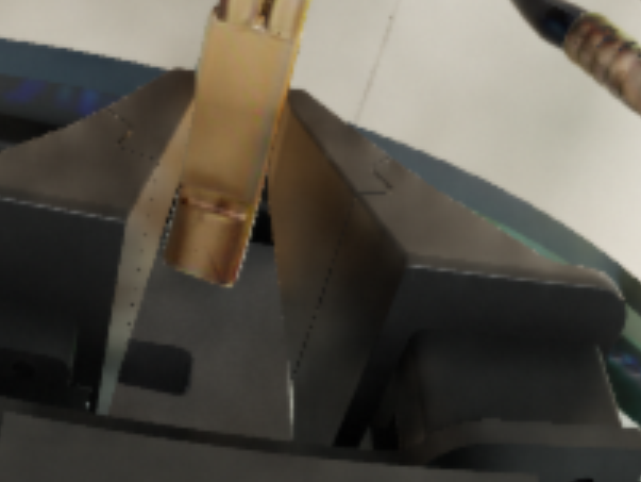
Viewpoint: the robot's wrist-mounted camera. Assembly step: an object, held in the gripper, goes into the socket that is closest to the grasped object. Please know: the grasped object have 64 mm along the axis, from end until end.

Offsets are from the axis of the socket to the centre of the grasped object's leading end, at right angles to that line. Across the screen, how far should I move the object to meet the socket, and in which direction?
5.8 mm to the left
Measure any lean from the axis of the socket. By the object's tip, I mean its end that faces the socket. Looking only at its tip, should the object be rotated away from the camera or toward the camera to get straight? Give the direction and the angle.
Toward the camera, 5°
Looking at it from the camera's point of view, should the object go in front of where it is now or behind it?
behind
